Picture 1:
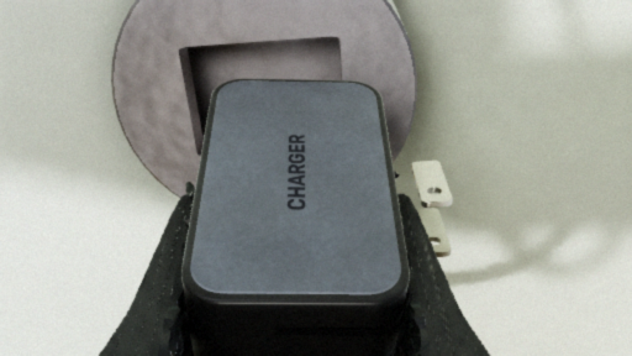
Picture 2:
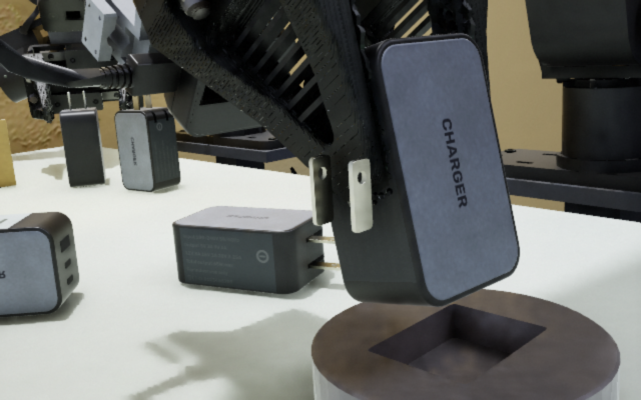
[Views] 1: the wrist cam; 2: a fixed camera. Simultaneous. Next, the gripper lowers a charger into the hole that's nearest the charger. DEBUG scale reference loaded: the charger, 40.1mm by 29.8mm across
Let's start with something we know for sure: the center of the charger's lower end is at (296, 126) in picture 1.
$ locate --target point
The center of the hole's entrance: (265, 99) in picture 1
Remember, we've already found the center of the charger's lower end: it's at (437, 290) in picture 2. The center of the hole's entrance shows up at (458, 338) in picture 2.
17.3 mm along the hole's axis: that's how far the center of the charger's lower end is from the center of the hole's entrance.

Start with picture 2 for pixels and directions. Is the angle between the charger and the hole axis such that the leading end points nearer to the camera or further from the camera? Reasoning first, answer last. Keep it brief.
If it were straight, the charger would be seen about 69° from end-on
It's seen about 77° from end-on
Its back end leans 77 - 69 = 8° further from the camera, so its leading end points nearer to the camera
Final answer: nearer
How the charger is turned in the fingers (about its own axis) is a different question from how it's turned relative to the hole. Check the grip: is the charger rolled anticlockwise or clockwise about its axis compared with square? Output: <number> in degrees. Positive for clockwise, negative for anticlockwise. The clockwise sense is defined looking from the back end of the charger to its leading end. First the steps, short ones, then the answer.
Across its leading end, its midline runs from (399, 288) to (479, 291)
Square in the fingers, that would run from (398, 289) to (480, 291)
So it's rolled about 1° clockwise
Final answer: +1
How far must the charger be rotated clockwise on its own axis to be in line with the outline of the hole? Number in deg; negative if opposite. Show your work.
Across its leading end, its midline runs from (399, 288) to (479, 291)
Matched to the hole, that would run from (395, 290) to (483, 289)
So it's rolled about 6° clockwise
Final answer: -6
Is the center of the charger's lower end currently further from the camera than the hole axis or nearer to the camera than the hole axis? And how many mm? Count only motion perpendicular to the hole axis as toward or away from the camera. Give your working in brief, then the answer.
Picture 2: leading end at (437, 290), hole at (458, 338)
Picture 1: leading end at (296, 126), hole at (265, 99)
Let g be the gap along the axis, d the offset away from picture 2's camera, and s the offset to the right in picture 2
s ≈ -5.6 mm
In picture 2 it looks 12.9 mm out along the axis: 0.91 g + 0.41 d + 0.01 s = 12.9
In picture 1 it looks 8.8 mm across the axis (right is positive): -0.66 d - 0.75 s = 8.8
Solving: g = 17.4 mm, d = -7.0 mm
Final answer: nearer, 7.0 mm
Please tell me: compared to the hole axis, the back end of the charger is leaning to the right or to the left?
left
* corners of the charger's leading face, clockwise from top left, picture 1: (226, 76), (367, 79), (357, 170), (232, 168)
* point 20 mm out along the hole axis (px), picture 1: (260, 130)
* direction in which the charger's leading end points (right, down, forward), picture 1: [-0.02, -0.67, 0.74]
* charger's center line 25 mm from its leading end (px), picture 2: (418, 200)
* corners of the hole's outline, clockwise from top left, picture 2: (365, 350), (452, 303), (548, 327), (466, 385)
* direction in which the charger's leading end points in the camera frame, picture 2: [0.21, 0.98, 0.06]
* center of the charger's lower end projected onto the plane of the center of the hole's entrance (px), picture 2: (438, 349)
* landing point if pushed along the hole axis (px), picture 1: (297, 99)
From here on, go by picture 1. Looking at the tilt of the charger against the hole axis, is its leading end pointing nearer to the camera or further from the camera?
nearer
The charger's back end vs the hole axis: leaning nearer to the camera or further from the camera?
further
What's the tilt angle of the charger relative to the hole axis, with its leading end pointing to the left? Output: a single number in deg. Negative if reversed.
+2
